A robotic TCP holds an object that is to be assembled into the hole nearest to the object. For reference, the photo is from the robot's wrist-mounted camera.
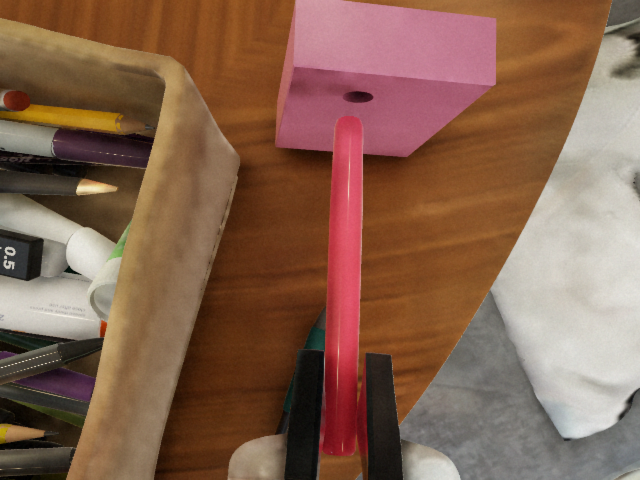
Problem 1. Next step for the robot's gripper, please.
Swing the object's back end 10° away from the camera, pivoting on its leading end. Move the object 2.5 mm right and 8.8 mm away from the camera. Then push it straight in.
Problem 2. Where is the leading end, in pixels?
(349, 119)
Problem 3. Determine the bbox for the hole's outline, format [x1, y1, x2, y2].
[342, 91, 373, 102]
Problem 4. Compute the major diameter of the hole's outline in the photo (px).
32 px
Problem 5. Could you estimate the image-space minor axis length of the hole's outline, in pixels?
11 px
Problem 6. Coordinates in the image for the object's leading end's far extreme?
(349, 125)
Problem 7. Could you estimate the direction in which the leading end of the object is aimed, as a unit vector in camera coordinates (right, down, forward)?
[0.04, -0.96, 0.27]
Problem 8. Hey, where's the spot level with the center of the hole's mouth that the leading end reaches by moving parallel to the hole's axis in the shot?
(350, 86)
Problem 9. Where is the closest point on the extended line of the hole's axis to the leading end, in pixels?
(356, 128)
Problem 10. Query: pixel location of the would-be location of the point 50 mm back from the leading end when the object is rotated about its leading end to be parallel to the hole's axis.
(343, 279)
